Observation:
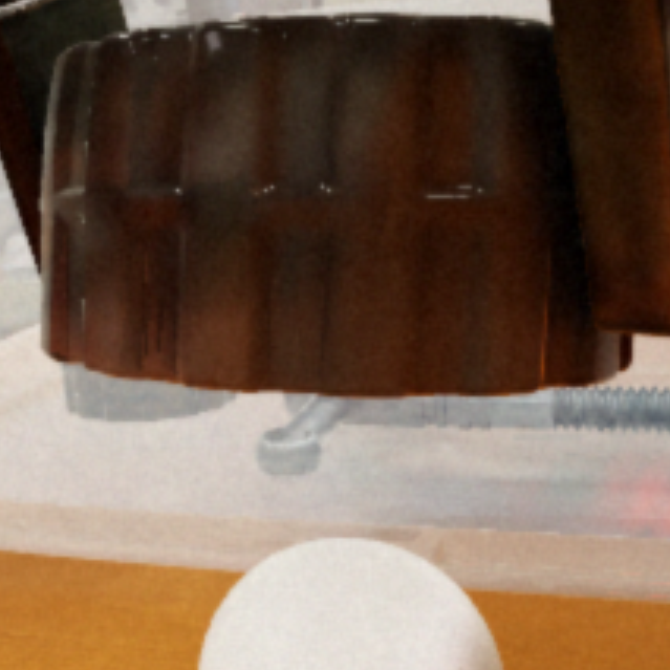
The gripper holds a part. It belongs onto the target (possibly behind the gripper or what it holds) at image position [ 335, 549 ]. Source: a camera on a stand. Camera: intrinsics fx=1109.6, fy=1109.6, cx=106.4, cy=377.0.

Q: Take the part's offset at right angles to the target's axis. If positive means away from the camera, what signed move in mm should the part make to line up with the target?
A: +7.2 mm
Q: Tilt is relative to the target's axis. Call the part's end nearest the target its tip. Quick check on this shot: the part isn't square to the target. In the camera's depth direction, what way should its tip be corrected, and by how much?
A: Away from the camera, 4°
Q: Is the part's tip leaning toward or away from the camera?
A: It's leaning toward the camera.
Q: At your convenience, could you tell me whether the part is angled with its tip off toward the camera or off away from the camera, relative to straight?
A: Toward
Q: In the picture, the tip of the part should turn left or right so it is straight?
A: right
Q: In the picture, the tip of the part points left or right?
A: left
